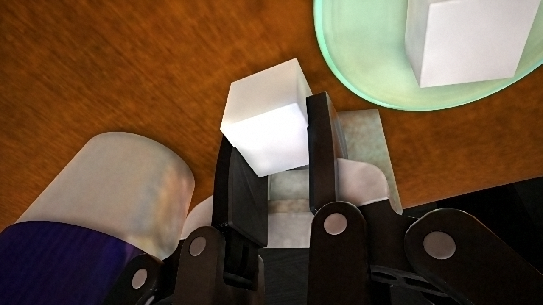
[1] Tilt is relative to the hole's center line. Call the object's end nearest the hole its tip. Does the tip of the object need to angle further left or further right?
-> Further left

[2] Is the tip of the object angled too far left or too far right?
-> Too far right

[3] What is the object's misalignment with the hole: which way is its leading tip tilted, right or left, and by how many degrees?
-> Right, 15 degrees

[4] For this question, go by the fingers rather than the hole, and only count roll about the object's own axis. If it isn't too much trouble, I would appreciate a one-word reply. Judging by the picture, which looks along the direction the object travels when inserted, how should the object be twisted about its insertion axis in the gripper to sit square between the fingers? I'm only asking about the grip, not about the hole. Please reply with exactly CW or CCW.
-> CW

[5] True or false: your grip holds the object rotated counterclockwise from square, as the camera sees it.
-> True

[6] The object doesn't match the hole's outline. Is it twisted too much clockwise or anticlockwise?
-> anticlockwise

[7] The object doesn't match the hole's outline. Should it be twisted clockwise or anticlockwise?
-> clockwise

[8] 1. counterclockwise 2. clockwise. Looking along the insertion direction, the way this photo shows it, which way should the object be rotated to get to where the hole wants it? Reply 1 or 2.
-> 2

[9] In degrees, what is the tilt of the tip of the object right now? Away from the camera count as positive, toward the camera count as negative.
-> -3°

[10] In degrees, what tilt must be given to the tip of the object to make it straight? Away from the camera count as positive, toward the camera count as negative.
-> +3°
